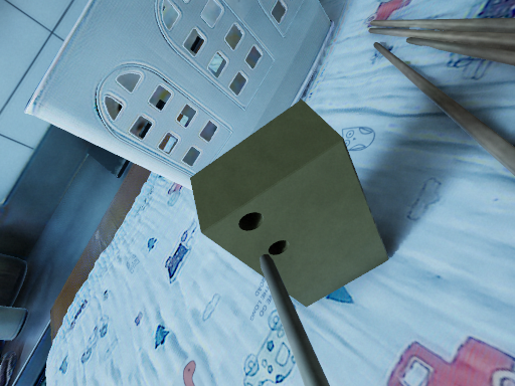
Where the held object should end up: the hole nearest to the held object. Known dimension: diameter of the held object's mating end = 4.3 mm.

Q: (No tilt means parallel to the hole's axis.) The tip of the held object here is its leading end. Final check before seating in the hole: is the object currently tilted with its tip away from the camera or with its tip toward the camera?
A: It is tilted with its tip 4° toward the camera.
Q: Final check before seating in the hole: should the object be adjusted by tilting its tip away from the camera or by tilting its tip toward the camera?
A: It should be adjusted by tilting its tip 4° away from the camera.
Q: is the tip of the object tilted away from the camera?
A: no
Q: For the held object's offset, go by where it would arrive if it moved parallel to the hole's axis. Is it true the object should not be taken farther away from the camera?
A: Yes
